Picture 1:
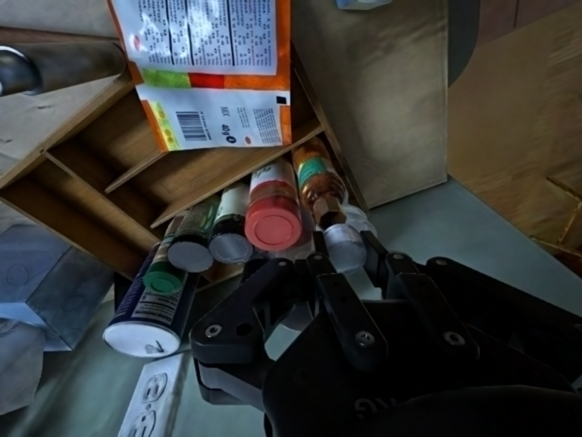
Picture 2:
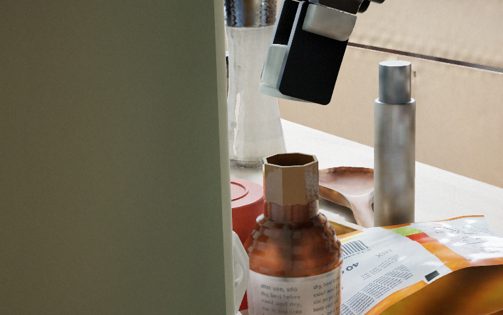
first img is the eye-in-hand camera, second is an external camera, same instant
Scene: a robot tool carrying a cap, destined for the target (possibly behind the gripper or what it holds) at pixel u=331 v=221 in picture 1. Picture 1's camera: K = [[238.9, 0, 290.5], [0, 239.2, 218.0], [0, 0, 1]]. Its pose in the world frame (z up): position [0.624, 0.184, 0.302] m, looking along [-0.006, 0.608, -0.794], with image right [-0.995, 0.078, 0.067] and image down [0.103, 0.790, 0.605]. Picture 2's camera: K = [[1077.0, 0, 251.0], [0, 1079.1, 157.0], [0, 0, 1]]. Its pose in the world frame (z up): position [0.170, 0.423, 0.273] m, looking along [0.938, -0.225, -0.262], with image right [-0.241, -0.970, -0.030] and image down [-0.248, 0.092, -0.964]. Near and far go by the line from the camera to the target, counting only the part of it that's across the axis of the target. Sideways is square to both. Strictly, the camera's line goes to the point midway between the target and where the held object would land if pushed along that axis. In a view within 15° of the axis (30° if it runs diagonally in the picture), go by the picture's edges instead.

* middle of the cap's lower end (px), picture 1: (340, 241)
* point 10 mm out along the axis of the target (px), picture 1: (334, 229)
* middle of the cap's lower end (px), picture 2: (293, 97)
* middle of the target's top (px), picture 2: (290, 159)
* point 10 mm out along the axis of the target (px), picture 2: (289, 136)
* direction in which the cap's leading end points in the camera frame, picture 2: [-0.16, 0.98, 0.15]
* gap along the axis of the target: 2.65 cm
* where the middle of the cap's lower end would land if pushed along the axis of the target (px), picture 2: (295, 159)
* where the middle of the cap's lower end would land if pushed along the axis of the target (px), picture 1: (332, 219)
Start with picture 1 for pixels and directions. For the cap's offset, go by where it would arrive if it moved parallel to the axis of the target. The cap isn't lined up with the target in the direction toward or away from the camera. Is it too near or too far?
Too near
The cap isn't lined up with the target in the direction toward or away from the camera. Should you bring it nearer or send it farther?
Farther
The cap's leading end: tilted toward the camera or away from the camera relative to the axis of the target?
away
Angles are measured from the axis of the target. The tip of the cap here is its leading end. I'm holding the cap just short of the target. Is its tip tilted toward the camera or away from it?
Away from the camera.
